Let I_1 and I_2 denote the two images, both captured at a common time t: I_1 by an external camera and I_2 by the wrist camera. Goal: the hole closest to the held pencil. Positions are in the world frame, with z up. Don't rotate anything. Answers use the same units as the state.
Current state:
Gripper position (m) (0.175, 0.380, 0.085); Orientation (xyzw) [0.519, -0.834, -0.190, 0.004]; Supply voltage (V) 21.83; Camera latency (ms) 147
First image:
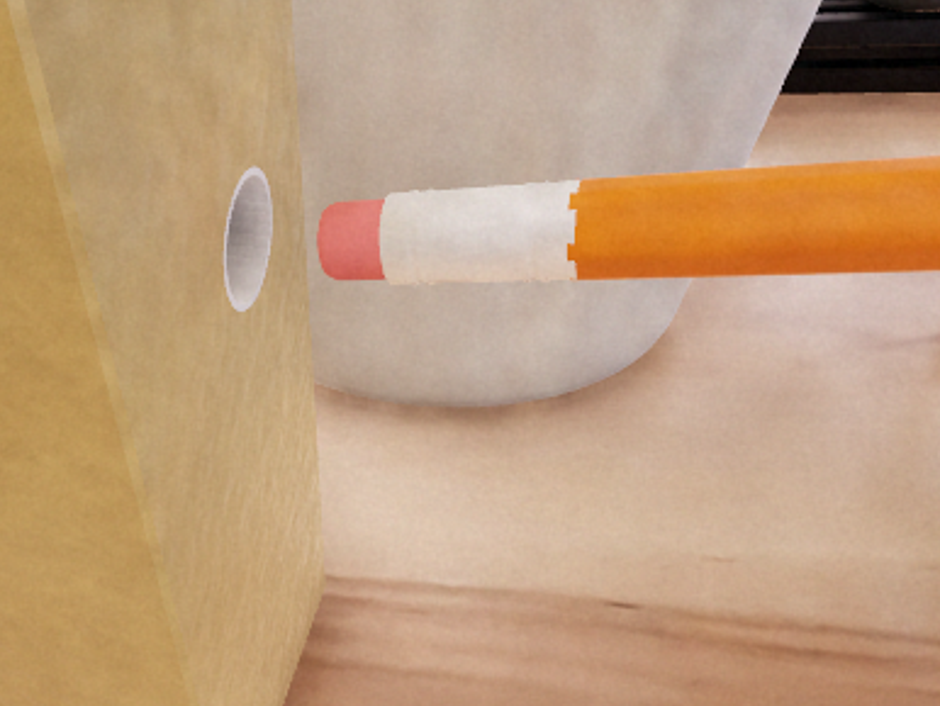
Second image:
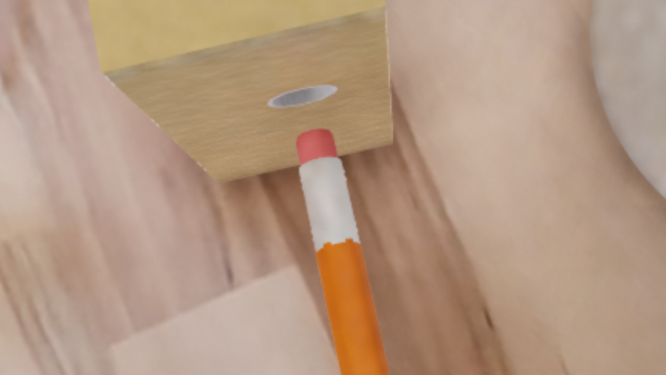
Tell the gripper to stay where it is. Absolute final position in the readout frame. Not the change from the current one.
(0.175, 0.380, 0.085)
